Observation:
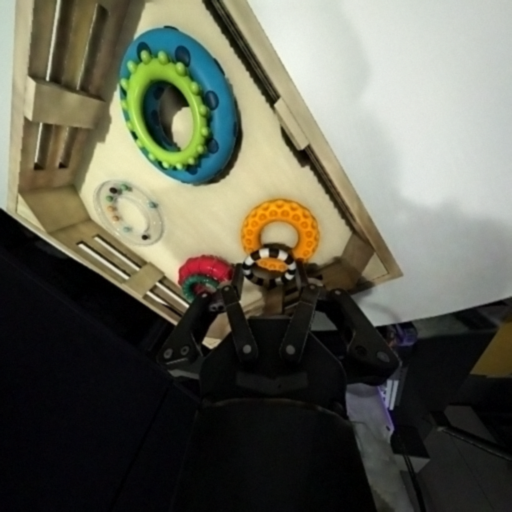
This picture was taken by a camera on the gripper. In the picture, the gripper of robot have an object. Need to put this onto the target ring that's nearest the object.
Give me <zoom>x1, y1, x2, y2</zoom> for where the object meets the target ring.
<zoom>210, 150, 390, 330</zoom>
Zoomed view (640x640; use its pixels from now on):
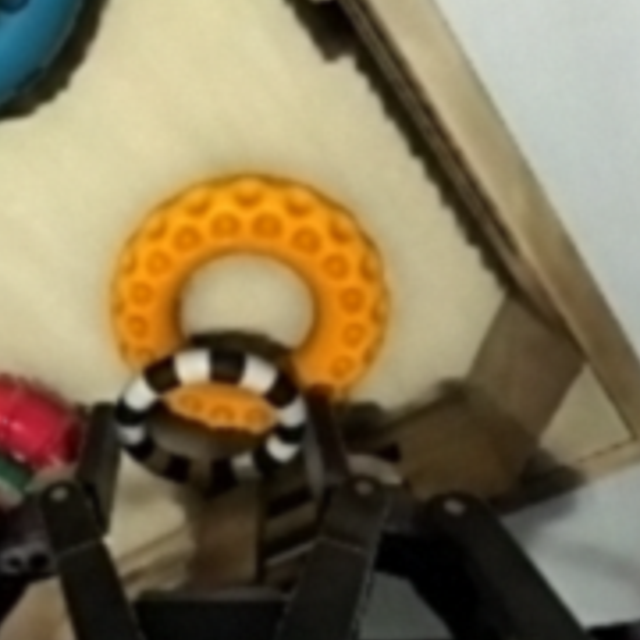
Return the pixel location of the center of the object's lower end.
(209, 412)
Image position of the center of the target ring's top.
(242, 332)
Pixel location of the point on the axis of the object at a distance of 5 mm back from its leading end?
(209, 424)
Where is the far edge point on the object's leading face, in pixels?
(201, 467)
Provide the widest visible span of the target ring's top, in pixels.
253
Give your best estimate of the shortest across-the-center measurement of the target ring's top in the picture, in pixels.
224
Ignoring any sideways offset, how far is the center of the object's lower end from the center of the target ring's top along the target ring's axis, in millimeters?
8.1 mm
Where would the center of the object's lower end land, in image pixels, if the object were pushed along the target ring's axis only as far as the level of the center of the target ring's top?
(211, 398)
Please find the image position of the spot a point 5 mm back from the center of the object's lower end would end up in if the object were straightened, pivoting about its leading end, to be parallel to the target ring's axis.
(207, 422)
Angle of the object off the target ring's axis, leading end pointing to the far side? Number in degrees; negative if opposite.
-11.1
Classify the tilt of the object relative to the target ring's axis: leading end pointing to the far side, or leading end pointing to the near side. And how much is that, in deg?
11.1° to the near side
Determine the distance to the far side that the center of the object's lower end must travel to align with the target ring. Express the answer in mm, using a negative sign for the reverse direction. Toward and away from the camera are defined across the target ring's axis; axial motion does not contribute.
-26.3
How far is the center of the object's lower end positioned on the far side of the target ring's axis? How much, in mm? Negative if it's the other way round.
+26.3
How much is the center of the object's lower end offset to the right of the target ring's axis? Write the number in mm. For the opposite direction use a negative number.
-7.0
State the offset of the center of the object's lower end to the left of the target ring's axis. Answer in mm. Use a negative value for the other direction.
+7.0
